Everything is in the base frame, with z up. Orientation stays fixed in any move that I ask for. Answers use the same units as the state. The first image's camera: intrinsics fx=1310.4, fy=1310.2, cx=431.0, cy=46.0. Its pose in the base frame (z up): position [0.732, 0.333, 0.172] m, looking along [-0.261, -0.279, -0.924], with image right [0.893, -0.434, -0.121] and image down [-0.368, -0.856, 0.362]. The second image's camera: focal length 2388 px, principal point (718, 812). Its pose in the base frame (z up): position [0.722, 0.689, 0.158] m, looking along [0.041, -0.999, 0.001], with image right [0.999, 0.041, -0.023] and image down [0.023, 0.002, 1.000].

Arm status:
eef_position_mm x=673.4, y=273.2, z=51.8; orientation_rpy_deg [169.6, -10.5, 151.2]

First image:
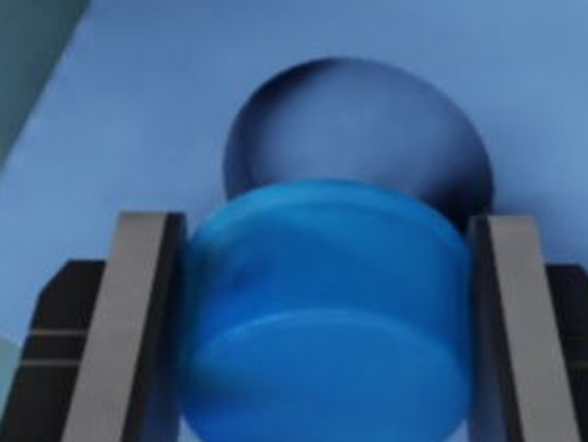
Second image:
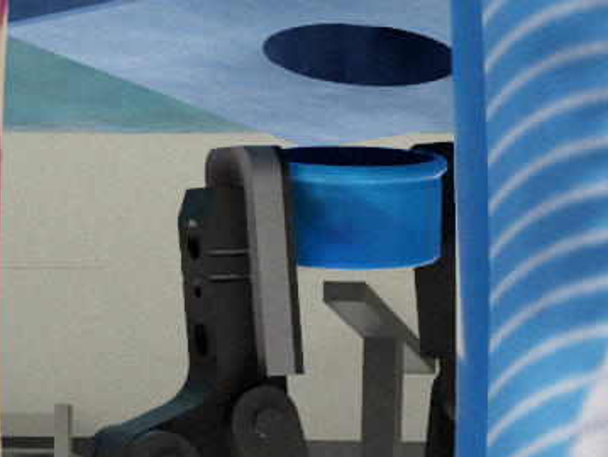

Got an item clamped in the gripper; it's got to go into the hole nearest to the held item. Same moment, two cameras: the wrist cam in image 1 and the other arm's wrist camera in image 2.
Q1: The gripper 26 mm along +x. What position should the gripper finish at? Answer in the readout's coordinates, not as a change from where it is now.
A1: x=699.4, y=273.2, z=51.8
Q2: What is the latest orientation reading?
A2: [169.6, -10.5, 151.2]
